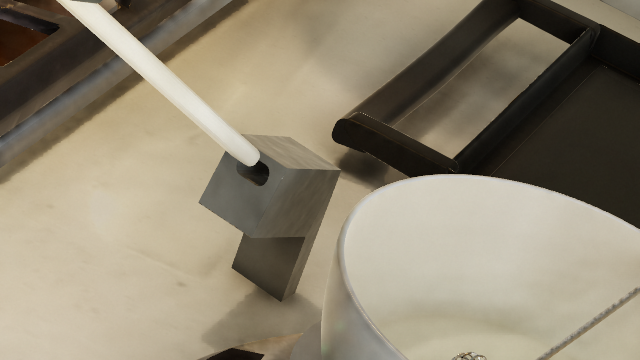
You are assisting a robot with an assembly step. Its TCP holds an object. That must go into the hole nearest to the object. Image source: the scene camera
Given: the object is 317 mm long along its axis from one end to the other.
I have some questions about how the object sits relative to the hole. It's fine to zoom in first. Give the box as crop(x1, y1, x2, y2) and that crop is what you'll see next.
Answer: crop(180, 90, 290, 200)
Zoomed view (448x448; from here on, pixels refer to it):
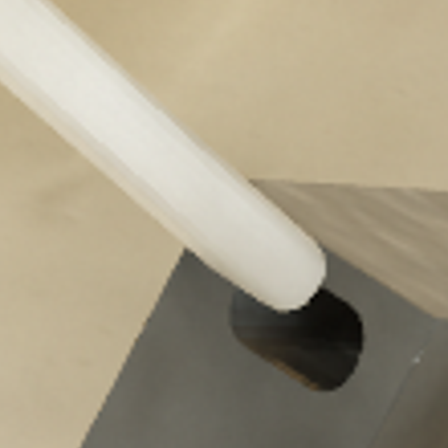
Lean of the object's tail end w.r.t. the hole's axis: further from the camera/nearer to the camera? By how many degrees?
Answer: further, 1°
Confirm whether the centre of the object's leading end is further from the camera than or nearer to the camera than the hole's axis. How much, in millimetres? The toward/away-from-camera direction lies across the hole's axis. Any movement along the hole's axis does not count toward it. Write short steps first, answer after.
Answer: Leading end at (276, 266), hole at (296, 325)
Gap along the axis ≈ 4.8 mm
Pushed straight in, it lands at (296, 267)
Its miss has a component of 2.3 px further from the camera
Scale that way ≈ 8.54 px/mm
Offset = 2.3 / 8.54 = 0.3 mm
=> further, 0.3 mm
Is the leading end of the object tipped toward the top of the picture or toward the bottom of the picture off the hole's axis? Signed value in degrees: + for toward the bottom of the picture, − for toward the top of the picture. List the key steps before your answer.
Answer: Leading end at (276, 266)
50 mm back along its center line: (67, 90)
If it were straight, that would be at (55, 256)
The difference has a component of 166.6 px toward the top of the picture
At about 9.96 px/mm, that's 166.6 / 9.96 = 16.7 mm
Its tail end leans asin(16.7 / 50) = 20° that way, so its leading end points toward the bottom of the picture
=> 20
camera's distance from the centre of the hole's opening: 107.8 cm
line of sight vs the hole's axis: 26°
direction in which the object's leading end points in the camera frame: [0.40, 0.34, 0.85]
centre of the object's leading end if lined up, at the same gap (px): (276, 324)
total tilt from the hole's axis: 20°
